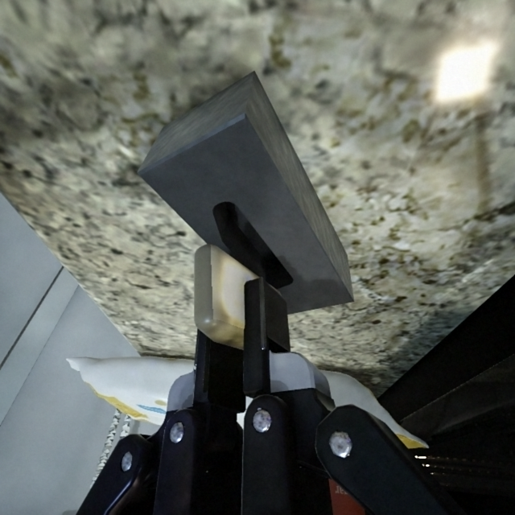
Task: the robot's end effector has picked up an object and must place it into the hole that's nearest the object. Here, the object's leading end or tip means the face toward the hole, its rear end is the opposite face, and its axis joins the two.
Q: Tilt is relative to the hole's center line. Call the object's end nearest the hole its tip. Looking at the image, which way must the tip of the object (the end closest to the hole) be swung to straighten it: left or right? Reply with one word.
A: right

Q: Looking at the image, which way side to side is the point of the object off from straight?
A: Left

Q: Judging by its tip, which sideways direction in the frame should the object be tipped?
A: Right

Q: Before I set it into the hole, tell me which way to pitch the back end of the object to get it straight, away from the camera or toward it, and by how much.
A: Toward the camera by 7°

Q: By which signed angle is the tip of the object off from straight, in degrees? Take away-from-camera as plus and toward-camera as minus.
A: -7°

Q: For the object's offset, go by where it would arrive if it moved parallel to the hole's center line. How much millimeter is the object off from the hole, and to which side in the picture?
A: 4.3 mm to the left
